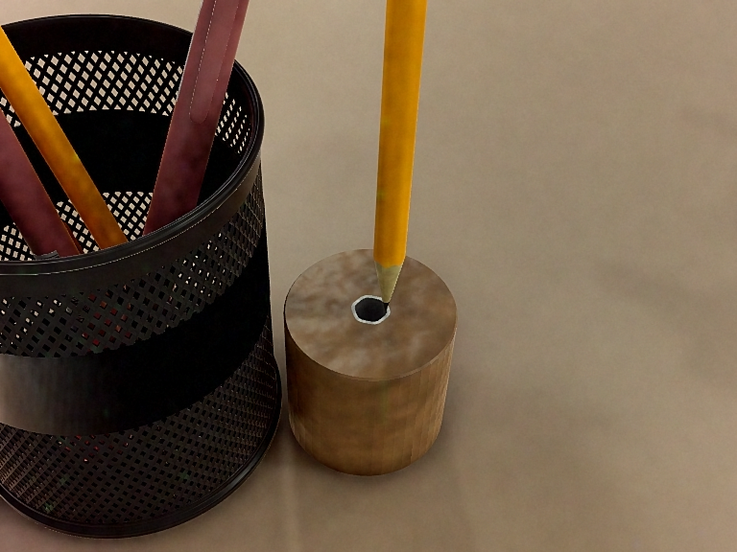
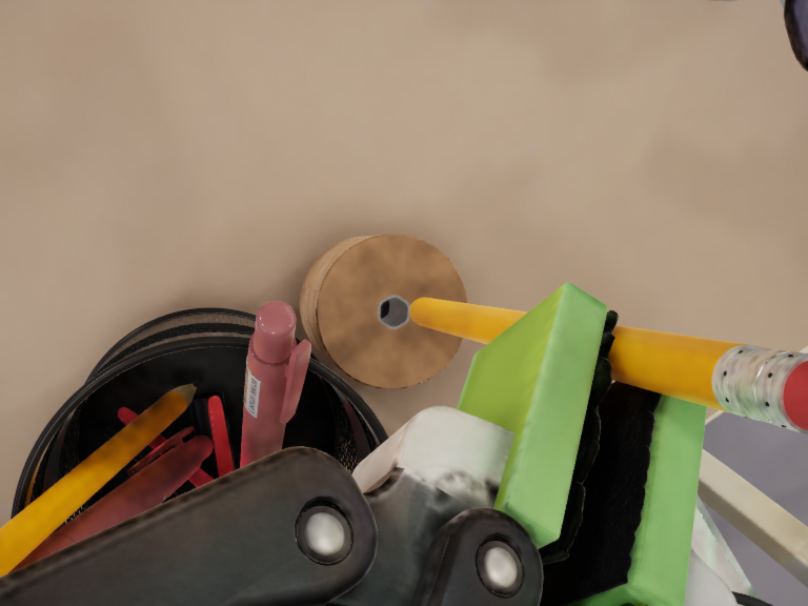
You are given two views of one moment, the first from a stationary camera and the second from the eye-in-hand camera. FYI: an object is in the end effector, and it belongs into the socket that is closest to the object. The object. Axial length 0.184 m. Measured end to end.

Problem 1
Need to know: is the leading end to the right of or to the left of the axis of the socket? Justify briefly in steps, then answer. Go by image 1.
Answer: Leading end at (385, 309), socket at (370, 309)
Gap along the axis ≈ 2.0 mm
Pushed straight in, it lands at (385, 314)
Its miss has a component of 14.6 px to the right
Scale that way ≈ 4.04 px/mm
Offset = 14.6 / 4.04 = 3.6 mm
Answer: right
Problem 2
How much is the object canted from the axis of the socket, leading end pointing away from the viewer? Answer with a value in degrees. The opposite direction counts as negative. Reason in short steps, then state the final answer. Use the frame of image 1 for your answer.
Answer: Leading end at (385, 309)
50 mm back along its center line: (396, 146)
If it were straight, that would be at (396, 150)
The difference has a component of 3.2 px away from the viewer
At about 3.06 px/mm, that's 3.2 / 3.06 = 1.0 mm
Its back end leans asin(1.0 / 50) = 1° that way, so its leading end points toward the viewer
Answer: -1
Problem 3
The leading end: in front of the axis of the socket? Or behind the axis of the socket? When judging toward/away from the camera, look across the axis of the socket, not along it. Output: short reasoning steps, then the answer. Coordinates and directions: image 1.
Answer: Image 1: leading end at (385, 309), socket at (370, 309)
Image 2: leading end at (408, 308), socket at (394, 312)
Let g be the gap along the axis, d the offset away from image 1's camera, and s the offset to the right in image 1
s ≈ 3.6 mm
In image 1 it looks 0.2 mm out along the axis: 0.66 g + 0.75 d - 0.01 s = 0.2
In image 2 it looks 3.6 mm out along the axis: 0.21 g - 0.8 d + 0.56 s = 3.6
Solving: g = 2.0 mm, d = -1.5 mm
Answer: in front
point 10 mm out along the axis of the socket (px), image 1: (372, 282)
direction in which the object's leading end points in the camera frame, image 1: [-0.03, 0.70, 0.71]
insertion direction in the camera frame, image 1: [-0.03, 0.68, 0.73]
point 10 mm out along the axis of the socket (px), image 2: (401, 314)
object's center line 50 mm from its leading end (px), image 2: (455, 318)
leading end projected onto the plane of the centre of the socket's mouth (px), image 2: (407, 308)
